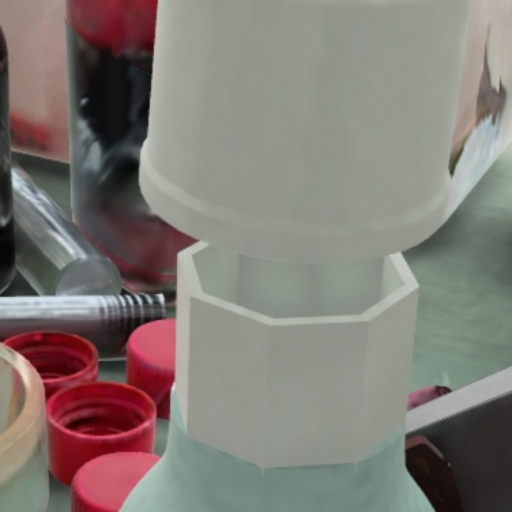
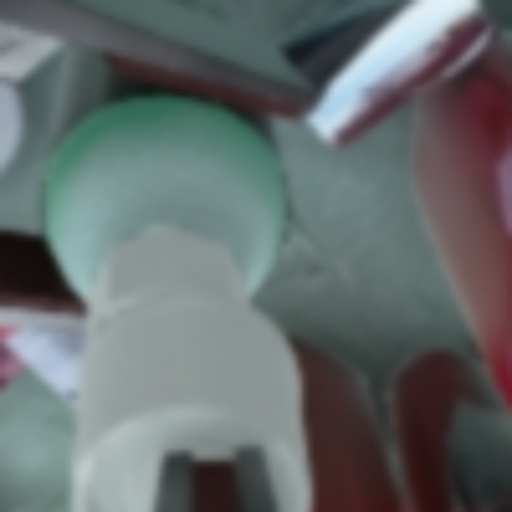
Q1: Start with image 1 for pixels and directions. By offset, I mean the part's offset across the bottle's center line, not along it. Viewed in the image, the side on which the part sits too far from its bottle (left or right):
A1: Left

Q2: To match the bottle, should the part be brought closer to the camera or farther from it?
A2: Farther

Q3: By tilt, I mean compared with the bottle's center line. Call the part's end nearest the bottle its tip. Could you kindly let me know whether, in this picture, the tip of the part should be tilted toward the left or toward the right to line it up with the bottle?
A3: The tip should be tilted toward the right.

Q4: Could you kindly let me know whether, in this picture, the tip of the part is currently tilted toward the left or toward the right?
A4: The tip is tilted toward the left.

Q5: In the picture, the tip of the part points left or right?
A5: left
